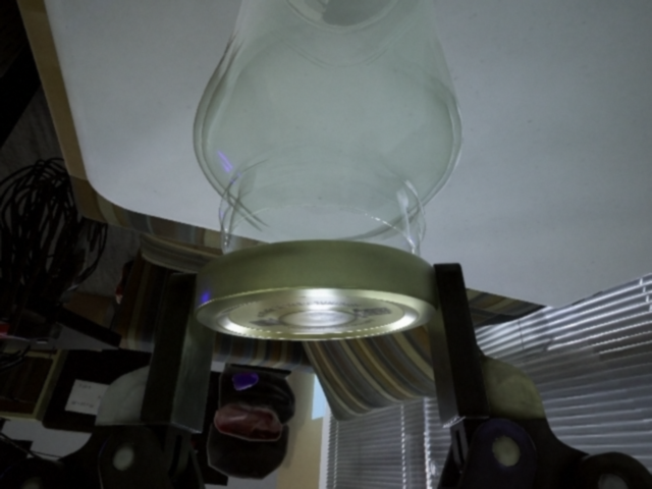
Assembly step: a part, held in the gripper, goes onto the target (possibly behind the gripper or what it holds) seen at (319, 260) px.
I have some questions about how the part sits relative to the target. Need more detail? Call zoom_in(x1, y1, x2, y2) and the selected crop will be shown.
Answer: zoom_in(140, 120, 480, 460)
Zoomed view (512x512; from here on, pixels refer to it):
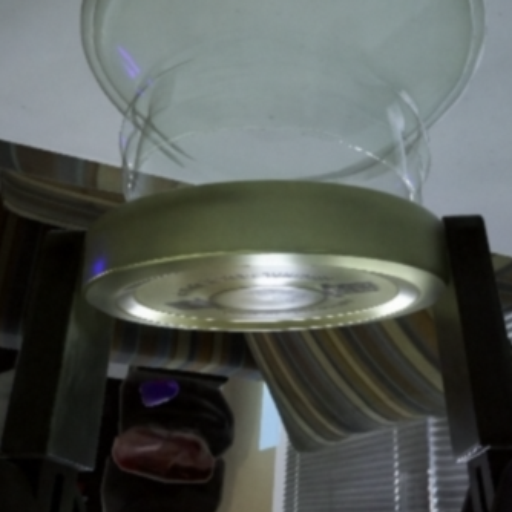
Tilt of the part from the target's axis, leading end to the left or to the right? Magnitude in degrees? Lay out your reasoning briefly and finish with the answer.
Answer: Leading end at x=266, y=246
10 mm back along its center line: x=267, y=299
If it were straight, that would be at x=262, y=296
The difference has a component of 4.9 px to the right
At about 5.47 px/mm, that's 4.9 / 5.47 = 0.9 mm
Its rear end leans asin(0.9 / 10) = 5° that way, so its leading end points to the left
Answer: Left, 5°
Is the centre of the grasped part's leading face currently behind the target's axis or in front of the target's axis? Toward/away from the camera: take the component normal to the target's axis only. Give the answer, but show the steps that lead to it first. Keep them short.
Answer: Leading end at x=266, y=246, target at x=270, y=211
Gap along the axis ≈ 6.2 mm
Pushed straight on, it lands at x=269, y=217
Its miss has a component of 6.3 px away from the viewer
Scale that way ≈ 2.38 px/mm
Offset = 6.3 / 2.38 = 2.6 mm
Answer: Behind
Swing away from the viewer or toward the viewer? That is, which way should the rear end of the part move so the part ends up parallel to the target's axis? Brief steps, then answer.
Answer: Leading end at x=266, y=246
10 mm back along its center line: x=267, y=299
If it were straight, that would be at x=262, y=296
The difference has a component of 2.4 px away from the viewer
At about 1.87 px/mm, that's 2.4 / 1.87 = 1.3 mm
Its rear end leans asin(1.3 / 10) = 7° that way, so its leading end points toward the viewer
Answer: Toward
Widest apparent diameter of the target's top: 302 px
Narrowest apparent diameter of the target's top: 144 px
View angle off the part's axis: 73°
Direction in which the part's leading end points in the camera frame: [-0.02, -0.92, 0.38]
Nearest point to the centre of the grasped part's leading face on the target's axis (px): x=268, y=240
